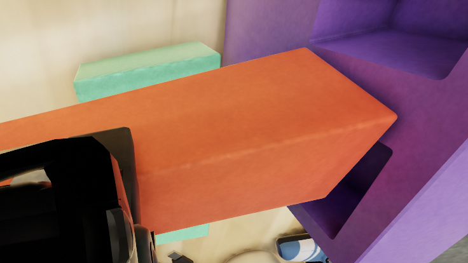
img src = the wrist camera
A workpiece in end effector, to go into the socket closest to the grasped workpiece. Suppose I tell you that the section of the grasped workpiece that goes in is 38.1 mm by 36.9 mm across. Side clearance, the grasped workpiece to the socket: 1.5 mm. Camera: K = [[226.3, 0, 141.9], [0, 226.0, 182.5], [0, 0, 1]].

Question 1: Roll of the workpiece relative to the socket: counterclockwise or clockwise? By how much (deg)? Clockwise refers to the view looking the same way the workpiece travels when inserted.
12 degrees clockwise
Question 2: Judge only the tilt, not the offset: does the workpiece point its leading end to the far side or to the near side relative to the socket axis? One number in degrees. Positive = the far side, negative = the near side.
0
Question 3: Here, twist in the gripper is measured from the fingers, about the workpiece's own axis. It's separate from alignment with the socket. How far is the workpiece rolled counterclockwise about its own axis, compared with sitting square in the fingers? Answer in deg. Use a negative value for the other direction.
-8
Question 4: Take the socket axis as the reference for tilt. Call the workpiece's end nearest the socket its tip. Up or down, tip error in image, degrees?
Up 2°
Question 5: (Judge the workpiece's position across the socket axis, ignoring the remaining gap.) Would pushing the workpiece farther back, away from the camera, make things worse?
No
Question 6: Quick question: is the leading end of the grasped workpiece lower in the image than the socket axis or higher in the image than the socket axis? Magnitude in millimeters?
13.6 mm higher
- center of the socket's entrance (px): (312, 164)
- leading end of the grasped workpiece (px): (316, 125)
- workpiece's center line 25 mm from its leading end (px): (245, 142)
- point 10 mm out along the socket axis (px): (286, 169)
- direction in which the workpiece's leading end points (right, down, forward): [0.97, -0.23, -0.03]
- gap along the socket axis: 1.0 mm
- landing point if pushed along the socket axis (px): (319, 124)
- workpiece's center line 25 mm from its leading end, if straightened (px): (244, 139)
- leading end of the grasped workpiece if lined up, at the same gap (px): (310, 165)
